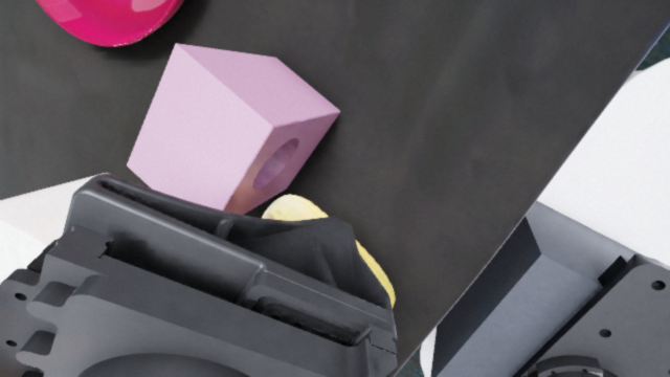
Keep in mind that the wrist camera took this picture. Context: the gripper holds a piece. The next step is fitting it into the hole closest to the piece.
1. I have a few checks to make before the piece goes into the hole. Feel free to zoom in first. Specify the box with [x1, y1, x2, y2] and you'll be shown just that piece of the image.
[120, 80, 330, 290]
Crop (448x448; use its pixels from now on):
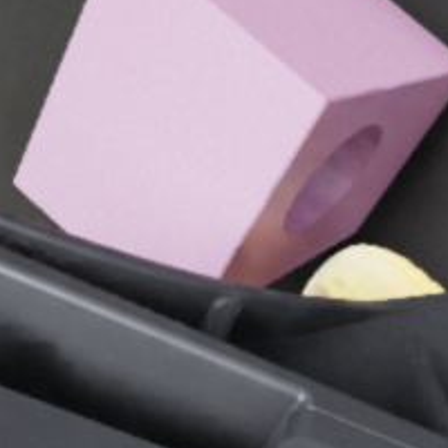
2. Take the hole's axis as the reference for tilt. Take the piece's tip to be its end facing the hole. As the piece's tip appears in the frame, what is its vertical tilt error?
Tip tilted down
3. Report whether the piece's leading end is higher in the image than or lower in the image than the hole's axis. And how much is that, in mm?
lower, 21 mm
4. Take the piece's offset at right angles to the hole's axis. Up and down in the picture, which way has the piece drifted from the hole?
Down
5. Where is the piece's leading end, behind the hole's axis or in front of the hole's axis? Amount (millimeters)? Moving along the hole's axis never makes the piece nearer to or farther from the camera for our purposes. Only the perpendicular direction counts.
0 mm
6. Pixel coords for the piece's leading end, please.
[318, 272]
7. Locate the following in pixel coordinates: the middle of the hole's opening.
[334, 179]
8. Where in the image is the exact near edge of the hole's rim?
[321, 162]
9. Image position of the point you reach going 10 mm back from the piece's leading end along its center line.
[347, 296]
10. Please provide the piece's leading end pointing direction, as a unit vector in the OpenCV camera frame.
[-0.77, -0.63, 0.09]
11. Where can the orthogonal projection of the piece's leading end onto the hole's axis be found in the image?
[372, 212]
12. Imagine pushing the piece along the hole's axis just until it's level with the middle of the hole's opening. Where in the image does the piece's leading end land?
[280, 238]
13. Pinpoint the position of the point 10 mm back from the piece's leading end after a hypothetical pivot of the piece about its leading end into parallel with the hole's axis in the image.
[347, 297]
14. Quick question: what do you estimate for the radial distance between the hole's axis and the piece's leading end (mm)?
21 mm
